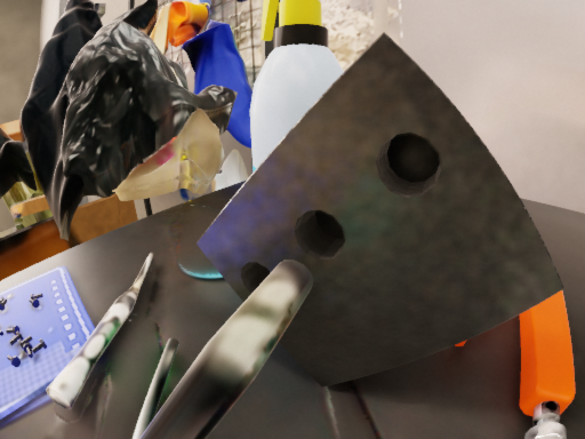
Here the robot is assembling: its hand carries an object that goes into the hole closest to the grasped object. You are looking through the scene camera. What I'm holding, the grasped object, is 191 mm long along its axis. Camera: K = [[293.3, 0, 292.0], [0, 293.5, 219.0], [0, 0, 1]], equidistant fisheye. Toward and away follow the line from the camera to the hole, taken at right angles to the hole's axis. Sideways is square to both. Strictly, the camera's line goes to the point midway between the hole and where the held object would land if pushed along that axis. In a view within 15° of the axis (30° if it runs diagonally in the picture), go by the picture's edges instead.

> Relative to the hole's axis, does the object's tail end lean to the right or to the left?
Right
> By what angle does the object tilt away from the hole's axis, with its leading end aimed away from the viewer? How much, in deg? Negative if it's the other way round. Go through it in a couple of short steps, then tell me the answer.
If it were straight, the object would be seen about 43° from end-on
It's seen about 46° from end-on
Its tail end leans 46 - 43 = 3° away from the viewer, so its leading end points toward the viewer
Answer: -3
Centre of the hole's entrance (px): (318, 235)
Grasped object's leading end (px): (294, 276)
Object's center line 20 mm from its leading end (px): (255, 327)
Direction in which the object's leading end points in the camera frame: [0.44, -0.43, 0.79]
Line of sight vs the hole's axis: 34°
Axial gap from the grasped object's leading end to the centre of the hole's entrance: 19.5 mm
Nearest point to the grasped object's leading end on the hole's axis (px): (289, 265)
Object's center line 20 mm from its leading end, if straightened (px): (252, 321)
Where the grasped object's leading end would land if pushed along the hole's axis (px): (323, 245)
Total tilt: 5°
